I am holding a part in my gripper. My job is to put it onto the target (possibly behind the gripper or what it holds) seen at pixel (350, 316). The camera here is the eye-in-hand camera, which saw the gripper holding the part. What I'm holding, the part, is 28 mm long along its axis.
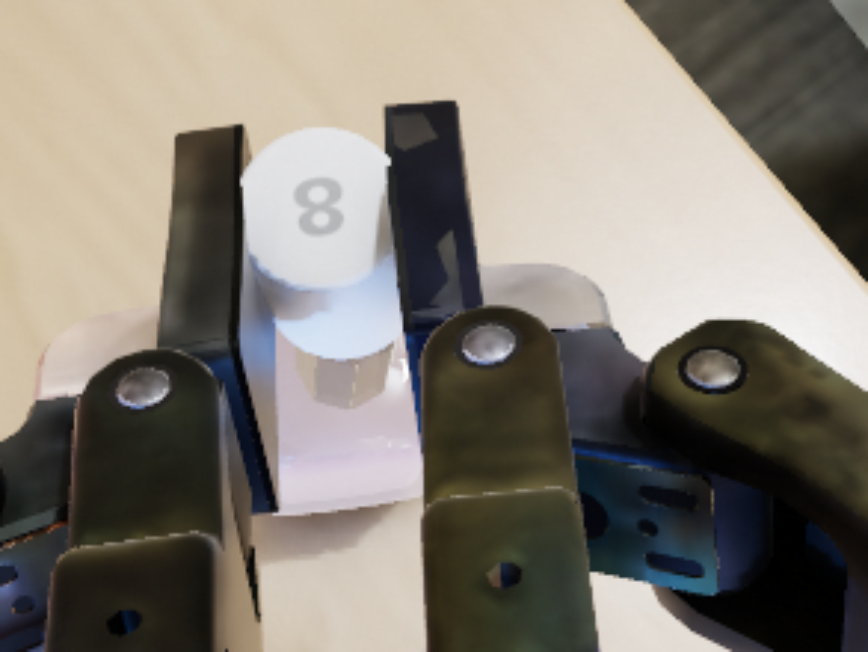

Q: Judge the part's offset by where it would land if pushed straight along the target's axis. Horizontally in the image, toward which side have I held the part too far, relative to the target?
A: The left.
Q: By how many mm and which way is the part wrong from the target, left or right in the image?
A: 1.2 mm left
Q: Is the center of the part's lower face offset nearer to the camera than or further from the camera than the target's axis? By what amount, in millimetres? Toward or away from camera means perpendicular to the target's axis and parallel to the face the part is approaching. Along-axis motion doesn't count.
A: nearer, 4.4 mm
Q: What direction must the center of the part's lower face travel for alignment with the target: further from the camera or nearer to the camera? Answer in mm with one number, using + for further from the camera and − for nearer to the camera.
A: 4.4
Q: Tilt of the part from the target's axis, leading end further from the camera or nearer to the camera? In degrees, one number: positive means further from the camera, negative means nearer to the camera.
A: 1
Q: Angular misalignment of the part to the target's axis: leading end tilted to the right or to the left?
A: right
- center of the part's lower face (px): (343, 282)
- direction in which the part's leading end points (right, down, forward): [0.00, 0.29, 0.96]
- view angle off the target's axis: 16°
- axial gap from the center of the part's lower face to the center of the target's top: 29.6 mm
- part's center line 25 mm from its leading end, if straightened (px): (350, 211)
